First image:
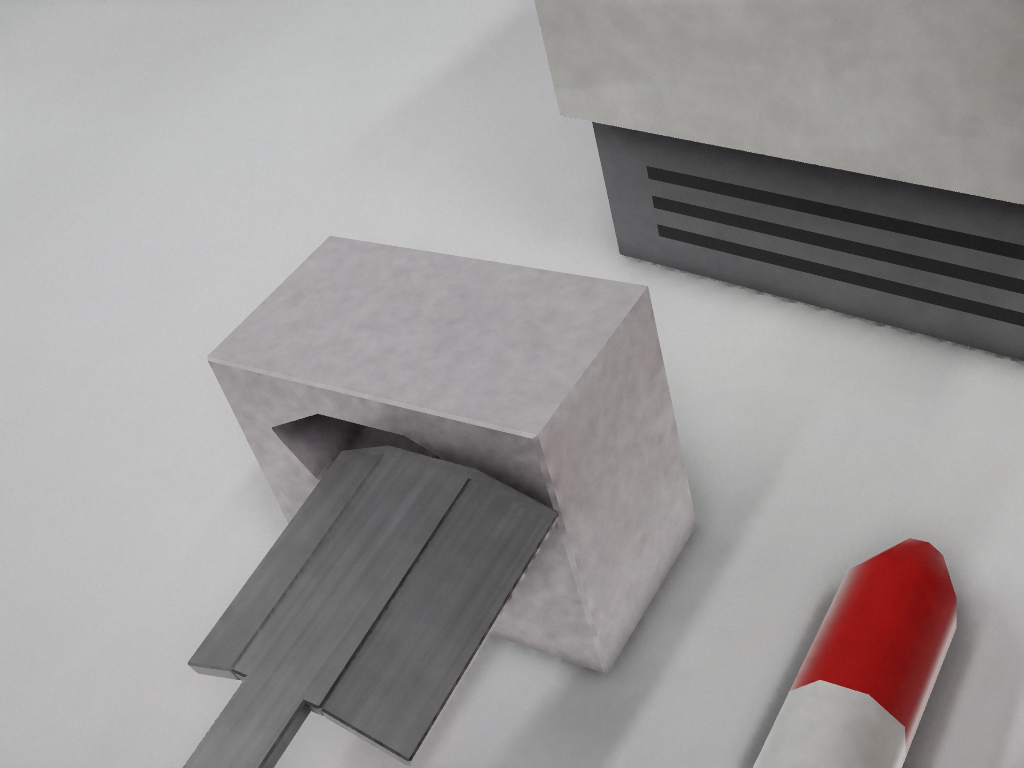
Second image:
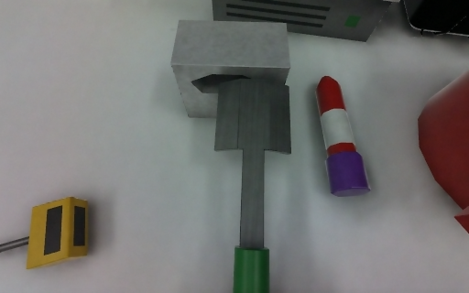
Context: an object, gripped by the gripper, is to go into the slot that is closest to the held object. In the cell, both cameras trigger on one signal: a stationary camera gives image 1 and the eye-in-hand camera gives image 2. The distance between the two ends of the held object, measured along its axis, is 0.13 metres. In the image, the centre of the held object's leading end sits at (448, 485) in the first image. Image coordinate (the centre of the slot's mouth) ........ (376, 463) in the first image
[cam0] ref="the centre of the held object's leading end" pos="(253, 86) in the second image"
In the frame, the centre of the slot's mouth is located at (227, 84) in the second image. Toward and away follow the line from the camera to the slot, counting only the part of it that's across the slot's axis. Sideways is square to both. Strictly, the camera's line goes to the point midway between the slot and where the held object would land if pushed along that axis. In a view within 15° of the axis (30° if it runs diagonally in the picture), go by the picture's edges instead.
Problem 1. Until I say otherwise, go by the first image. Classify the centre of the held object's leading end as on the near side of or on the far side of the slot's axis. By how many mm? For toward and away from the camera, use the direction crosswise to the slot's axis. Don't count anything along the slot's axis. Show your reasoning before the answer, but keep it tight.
The first image: leading end at (448, 485), slot at (376, 463)
The second image: leading end at (253, 86), slot at (227, 84)
Let g be the gap along the axis, d the offset away from the first image's camera, and s the offset to the right in the first image
s ≈ 10.1 mm
In the first image it looks -4.1 mm out along the axis: 0.87 g + 0.49 d - 0.01 s = -4.1
In the second image it looks 14.2 mm across the axis (right is positive): -0.62 d + 0.79 s = 14.2
Solving: g = 1.1 mm, d = -10.0 mm
So: 10.0 mm to the near side
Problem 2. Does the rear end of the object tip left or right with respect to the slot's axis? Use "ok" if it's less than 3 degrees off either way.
Right
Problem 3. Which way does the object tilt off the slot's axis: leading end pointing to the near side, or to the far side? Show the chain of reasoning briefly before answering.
Leading end at (448, 485)
30 mm back along its center line: (330, 663)
If it were straight, that would be at (323, 647)
The difference has a component of 9.2 px to the far side
At about 2.96 px/mm, that's 9.2 / 2.96 = 3.1 mm
Its rear end leans asin(3.1 / 30) = 6° that way, so its leading end points to the near side
So: Near side
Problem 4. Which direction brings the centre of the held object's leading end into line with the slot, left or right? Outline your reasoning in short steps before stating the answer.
Leading end at (448, 485), slot at (376, 463)
Gap along the axis ≈ 1.2 mm
Pushed straight in, it lands at (453, 479)
Its miss has a component of 69.9 px right
Scale that way ≈ 6.94 px/mm
Offset = 69.9 / 6.94 = 10.1 mm
So: Left
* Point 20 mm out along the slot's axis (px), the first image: (294, 561)
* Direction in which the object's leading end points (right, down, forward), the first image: [0.48, -0.72, 0.49]
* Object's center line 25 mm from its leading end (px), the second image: (252, 128)
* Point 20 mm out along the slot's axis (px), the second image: (226, 115)
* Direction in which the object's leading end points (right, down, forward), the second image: [0.04, -0.95, 0.30]
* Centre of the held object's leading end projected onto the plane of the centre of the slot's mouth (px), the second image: (253, 84)
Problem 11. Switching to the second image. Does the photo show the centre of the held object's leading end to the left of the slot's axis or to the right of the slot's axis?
Right
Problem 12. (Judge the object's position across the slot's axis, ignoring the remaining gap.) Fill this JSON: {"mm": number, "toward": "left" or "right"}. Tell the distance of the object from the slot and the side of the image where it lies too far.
{"mm": 14.3, "toward": "right"}
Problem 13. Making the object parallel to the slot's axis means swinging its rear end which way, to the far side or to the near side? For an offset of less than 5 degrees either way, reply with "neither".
Near side
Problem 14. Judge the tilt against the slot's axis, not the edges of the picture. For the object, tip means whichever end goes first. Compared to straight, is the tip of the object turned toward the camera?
Yes
